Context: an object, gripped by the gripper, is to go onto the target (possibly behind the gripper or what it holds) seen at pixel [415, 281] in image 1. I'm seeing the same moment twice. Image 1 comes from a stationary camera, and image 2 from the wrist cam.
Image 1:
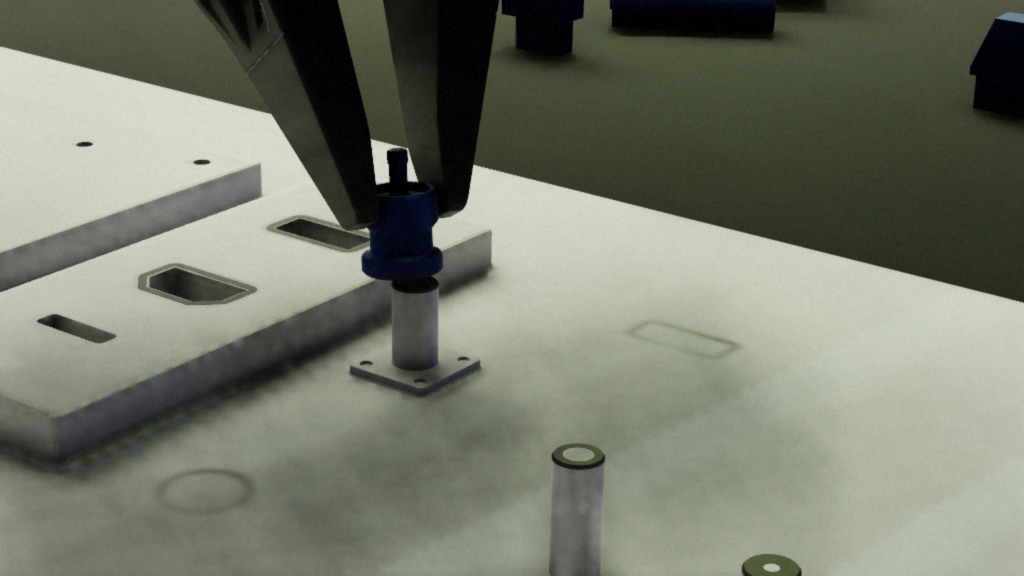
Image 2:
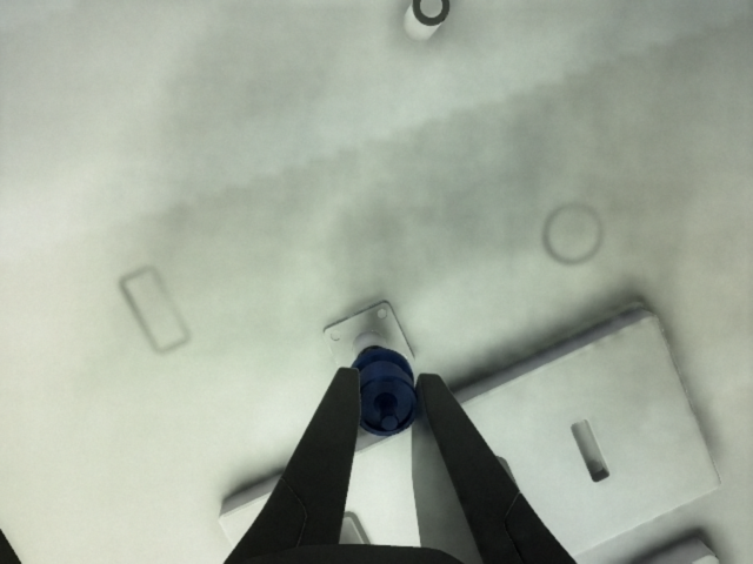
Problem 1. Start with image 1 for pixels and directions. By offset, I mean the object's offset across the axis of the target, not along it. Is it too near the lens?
No
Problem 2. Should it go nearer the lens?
Yes
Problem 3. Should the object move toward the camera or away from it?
toward
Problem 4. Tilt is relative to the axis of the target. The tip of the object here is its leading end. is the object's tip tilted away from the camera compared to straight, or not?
no
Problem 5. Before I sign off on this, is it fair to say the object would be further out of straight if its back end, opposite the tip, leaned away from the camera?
Yes
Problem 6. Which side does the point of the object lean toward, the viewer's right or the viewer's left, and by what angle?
The viewer's right, 2.4°
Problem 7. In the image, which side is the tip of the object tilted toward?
Right
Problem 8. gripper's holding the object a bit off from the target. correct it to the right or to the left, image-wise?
to the right
